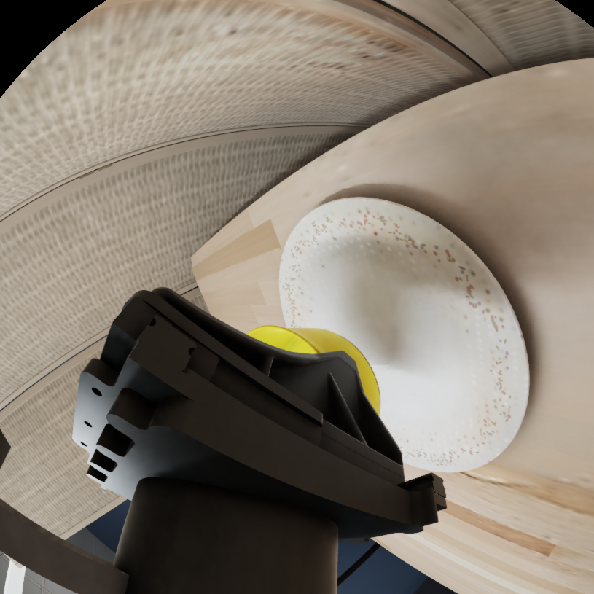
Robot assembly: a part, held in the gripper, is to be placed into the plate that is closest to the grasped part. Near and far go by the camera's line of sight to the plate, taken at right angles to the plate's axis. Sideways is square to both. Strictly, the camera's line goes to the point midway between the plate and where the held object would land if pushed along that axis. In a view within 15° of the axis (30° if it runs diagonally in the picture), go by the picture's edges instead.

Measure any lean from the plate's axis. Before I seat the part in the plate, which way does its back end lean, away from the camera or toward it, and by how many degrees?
Toward the camera, by 21 degrees.
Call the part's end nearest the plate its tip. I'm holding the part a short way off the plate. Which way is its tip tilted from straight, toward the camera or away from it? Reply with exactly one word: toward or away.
away
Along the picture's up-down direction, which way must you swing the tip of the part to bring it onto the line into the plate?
Upward
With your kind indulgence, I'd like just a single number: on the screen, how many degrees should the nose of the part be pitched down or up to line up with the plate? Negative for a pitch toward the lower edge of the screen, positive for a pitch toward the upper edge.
+6°
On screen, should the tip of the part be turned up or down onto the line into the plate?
up
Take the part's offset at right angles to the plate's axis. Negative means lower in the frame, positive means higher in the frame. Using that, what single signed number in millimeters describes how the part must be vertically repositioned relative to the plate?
-3.6 mm
